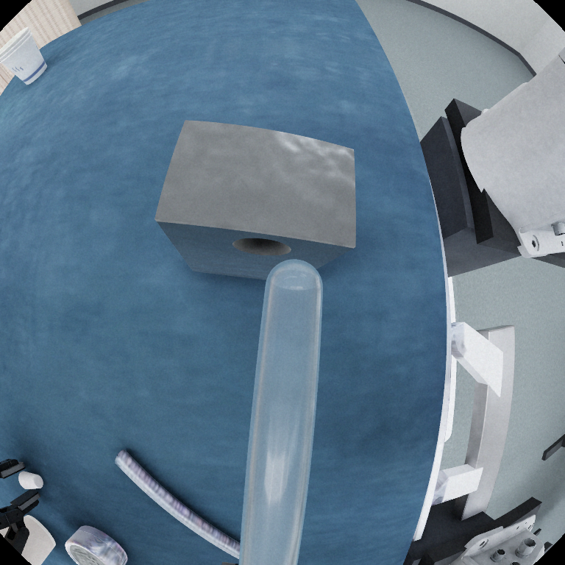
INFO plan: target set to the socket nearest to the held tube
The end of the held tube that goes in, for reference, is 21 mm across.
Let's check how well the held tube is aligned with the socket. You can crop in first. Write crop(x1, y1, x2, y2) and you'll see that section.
crop(190, 230, 440, 480)
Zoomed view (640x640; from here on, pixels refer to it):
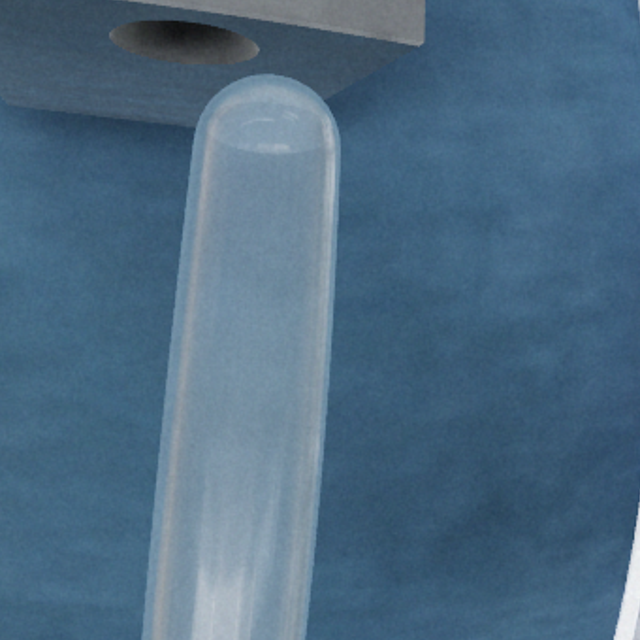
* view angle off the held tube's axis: 63°
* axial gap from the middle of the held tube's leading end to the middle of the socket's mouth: 3.7 mm
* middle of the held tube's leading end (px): (271, 82)
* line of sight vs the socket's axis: 74°
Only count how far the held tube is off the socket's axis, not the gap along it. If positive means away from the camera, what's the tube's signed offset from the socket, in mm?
+2.9 mm
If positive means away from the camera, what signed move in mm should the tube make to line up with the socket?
-2.9 mm
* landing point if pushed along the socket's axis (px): (273, 58)
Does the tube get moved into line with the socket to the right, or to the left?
left
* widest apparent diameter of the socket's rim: 150 px
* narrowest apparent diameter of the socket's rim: 42 px
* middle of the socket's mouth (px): (183, 44)
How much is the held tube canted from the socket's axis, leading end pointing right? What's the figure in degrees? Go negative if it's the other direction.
+1
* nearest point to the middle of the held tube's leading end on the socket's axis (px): (181, 69)
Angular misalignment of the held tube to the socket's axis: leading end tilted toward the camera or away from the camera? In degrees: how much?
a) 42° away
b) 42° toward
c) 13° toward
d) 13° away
d
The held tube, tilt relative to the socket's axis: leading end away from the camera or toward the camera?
away
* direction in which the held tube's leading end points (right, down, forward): [0.09, -0.92, 0.38]
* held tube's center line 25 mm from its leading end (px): (259, 247)
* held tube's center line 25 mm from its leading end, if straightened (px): (257, 251)
